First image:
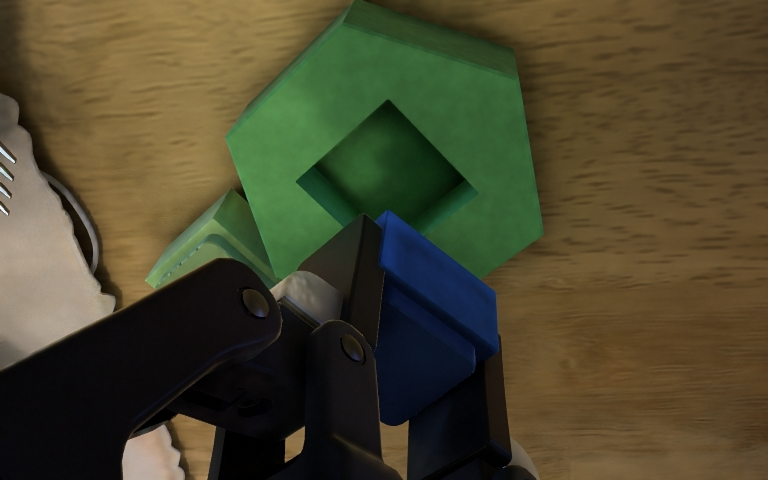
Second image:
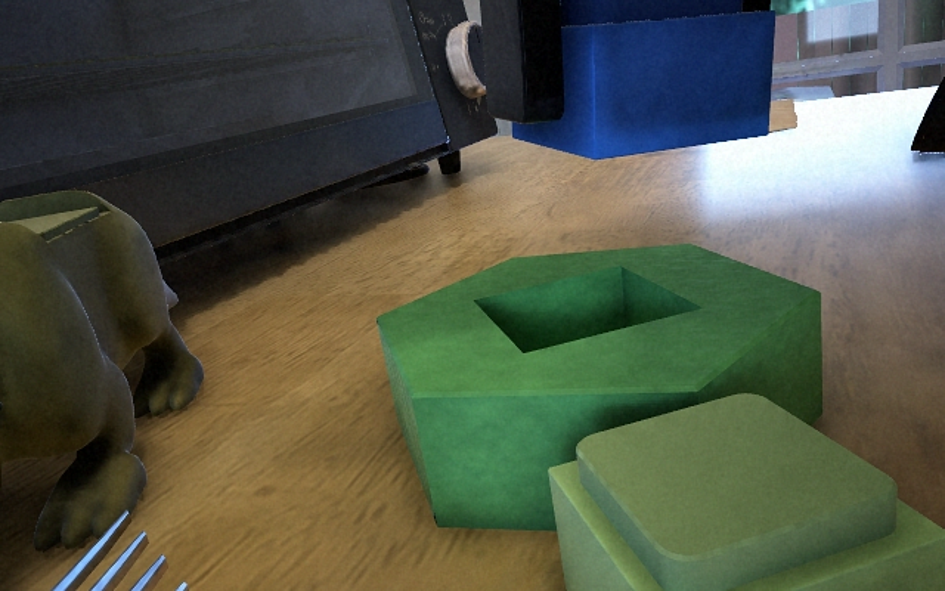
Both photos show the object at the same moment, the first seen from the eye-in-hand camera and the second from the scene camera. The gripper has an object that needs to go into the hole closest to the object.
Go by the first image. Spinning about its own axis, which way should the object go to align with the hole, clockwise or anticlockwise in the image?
It should go clockwise.

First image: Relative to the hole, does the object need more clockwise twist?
Yes.

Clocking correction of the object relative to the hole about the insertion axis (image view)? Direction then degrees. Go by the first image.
CW 5 deg

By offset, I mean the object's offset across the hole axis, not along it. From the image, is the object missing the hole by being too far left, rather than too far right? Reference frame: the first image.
No

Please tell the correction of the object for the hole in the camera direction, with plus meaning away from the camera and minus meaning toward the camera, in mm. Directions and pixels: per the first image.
-10.9 mm

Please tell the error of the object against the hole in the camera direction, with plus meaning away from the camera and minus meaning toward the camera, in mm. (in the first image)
+10.9 mm

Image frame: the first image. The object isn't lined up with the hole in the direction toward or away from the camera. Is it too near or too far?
Too far

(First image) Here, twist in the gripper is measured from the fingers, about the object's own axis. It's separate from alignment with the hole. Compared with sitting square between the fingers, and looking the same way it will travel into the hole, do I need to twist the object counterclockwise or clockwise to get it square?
clockwise

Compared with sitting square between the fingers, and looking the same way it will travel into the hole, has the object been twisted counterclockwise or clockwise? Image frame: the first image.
counterclockwise

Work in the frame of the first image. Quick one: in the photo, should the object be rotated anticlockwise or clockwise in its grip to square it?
It should be rotated clockwise in its grip.

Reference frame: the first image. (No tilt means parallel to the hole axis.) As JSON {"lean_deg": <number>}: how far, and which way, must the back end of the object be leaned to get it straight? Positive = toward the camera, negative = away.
{"lean_deg": 5}

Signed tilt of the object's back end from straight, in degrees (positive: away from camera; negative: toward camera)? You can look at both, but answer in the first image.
+5°
